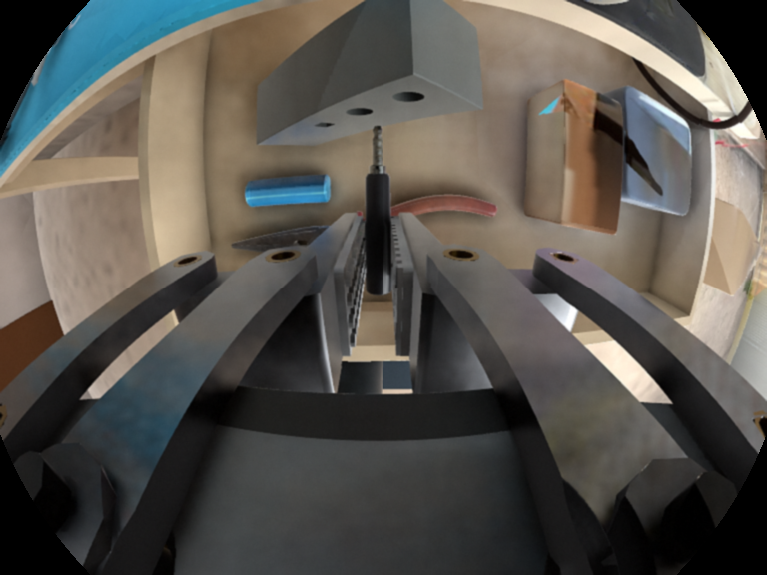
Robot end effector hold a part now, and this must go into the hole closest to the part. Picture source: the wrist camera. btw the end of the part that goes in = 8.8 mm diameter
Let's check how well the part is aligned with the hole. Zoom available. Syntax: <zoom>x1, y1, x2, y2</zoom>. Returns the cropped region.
<zoom>290, 50, 440, 200</zoom>
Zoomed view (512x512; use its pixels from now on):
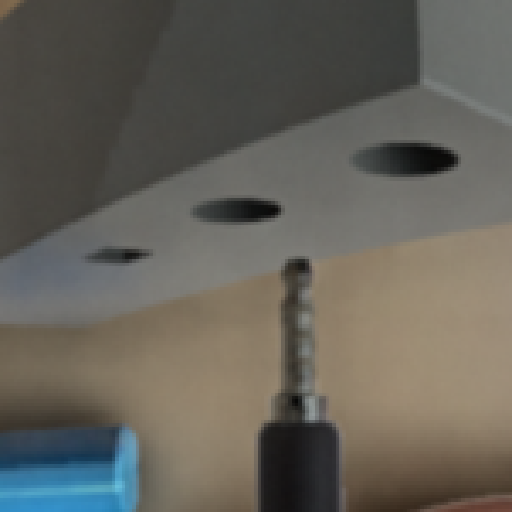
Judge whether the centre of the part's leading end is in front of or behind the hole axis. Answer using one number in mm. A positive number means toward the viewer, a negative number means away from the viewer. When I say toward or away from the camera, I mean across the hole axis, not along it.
1.8
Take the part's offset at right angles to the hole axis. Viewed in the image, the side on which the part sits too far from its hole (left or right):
Right
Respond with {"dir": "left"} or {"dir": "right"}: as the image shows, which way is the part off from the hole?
{"dir": "right"}
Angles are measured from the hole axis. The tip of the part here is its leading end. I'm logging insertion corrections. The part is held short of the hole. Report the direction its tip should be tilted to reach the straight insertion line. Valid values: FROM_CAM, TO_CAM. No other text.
FROM_CAM
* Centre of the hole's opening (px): (236, 211)
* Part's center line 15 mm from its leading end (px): (298, 400)
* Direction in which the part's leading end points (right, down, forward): [-0.01, -0.92, -0.40]
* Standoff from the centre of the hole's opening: 5.8 mm
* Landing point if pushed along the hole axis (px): (296, 205)
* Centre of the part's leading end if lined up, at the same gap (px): (237, 263)
